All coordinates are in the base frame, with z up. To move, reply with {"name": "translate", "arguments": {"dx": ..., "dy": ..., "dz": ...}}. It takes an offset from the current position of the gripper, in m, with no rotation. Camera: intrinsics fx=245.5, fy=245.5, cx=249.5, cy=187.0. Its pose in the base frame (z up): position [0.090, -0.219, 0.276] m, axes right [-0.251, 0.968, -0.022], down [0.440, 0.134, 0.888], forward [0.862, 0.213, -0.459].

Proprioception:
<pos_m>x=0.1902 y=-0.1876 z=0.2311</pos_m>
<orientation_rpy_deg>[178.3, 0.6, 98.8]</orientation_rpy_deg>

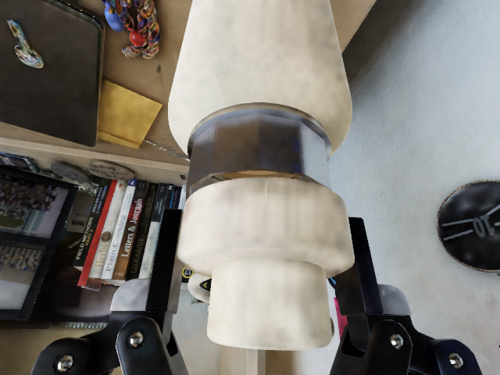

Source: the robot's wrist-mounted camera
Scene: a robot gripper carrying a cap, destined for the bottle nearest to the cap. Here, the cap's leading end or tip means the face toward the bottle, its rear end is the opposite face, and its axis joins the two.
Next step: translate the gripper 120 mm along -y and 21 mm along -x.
{"name": "translate", "arguments": {"dx": -0.0210, "dy": -0.1200, "dz": 0.0000}}

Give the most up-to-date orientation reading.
[178.3, 0.6, 98.8]
